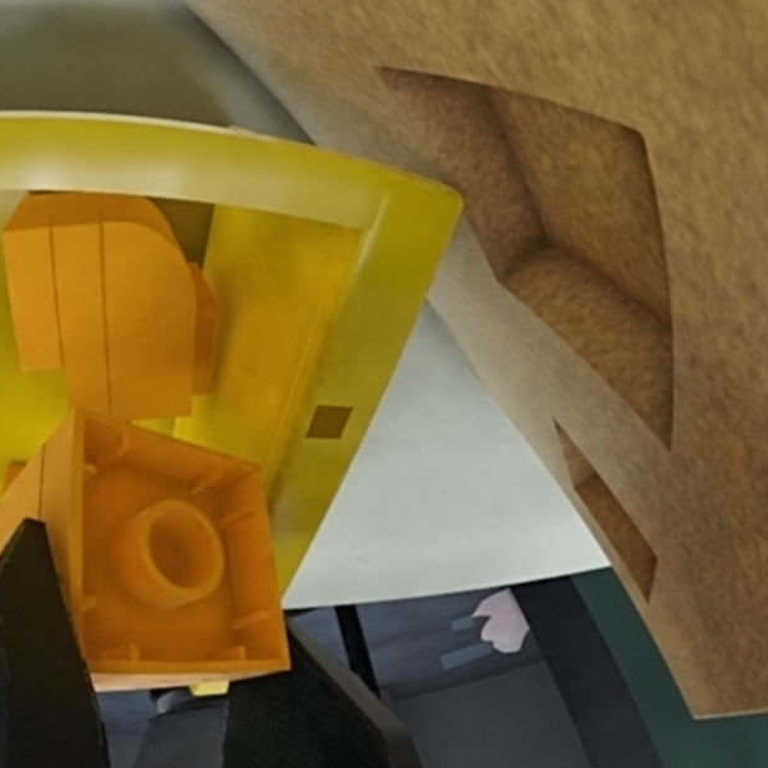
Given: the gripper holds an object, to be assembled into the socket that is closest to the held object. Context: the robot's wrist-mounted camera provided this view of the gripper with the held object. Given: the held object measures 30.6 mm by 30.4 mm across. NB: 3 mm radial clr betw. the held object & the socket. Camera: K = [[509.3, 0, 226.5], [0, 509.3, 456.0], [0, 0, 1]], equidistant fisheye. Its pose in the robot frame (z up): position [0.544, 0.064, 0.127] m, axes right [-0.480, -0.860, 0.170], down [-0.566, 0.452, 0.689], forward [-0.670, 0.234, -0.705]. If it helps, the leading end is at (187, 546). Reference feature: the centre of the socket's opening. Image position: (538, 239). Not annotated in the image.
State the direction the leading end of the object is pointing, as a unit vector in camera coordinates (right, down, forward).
[0.65, -0.43, -0.63]
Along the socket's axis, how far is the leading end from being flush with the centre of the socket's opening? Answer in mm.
51.0 mm
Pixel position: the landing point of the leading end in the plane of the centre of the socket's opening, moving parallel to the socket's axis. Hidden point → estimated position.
(559, 271)
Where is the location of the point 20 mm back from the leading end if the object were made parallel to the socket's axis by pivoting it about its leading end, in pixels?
(88, 613)
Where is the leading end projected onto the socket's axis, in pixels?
(166, 523)
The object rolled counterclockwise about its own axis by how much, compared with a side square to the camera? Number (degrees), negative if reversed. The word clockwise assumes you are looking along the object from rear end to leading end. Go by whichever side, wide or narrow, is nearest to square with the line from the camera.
29
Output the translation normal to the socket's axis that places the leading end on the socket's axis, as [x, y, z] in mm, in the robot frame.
[3.2, 0.7, -1.9]
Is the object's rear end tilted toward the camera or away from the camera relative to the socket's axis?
away
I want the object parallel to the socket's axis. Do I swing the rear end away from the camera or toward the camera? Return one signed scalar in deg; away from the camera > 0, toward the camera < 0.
-16
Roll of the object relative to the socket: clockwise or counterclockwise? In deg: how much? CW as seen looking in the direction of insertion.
9° clockwise
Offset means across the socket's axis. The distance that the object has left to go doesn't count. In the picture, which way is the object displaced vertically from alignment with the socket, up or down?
Down
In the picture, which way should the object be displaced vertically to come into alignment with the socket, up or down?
Up
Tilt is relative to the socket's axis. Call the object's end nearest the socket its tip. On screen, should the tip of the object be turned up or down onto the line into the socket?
up
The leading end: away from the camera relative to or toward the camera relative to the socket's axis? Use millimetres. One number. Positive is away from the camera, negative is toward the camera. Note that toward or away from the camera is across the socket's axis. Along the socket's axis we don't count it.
0.9
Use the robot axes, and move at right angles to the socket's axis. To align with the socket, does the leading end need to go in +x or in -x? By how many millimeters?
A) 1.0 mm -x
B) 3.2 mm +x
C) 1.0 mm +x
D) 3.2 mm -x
B
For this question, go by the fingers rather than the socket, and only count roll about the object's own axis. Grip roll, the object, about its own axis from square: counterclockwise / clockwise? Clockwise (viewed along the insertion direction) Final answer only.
clockwise
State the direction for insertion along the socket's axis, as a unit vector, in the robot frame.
[0.22, -0.98, 0.00]
